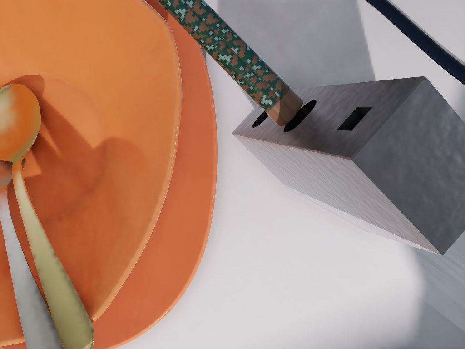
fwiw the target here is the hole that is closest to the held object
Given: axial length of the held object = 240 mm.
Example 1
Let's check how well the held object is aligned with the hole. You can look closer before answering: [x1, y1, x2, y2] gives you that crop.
[190, 30, 330, 170]
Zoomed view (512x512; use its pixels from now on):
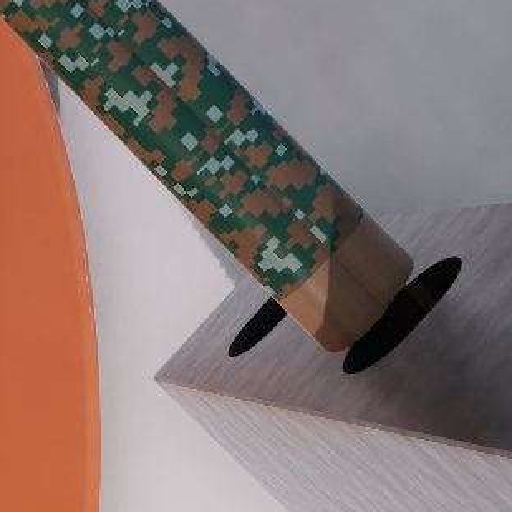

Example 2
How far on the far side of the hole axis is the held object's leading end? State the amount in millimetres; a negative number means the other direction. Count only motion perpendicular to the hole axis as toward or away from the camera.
3.6

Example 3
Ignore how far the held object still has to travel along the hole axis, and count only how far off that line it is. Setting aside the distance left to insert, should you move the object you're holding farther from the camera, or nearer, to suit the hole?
Nearer

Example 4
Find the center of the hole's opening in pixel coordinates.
[401, 315]

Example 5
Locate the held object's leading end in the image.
[373, 309]

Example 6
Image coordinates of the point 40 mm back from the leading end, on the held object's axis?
[106, 36]

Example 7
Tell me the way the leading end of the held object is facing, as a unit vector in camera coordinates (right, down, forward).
[0.71, 0.66, 0.25]

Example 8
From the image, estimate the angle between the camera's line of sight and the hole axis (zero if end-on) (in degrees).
74.0°

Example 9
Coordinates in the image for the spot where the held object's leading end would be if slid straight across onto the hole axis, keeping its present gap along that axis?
[391, 304]

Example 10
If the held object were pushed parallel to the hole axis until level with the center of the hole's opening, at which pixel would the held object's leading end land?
[383, 319]

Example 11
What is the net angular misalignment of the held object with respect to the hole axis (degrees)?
0.8°
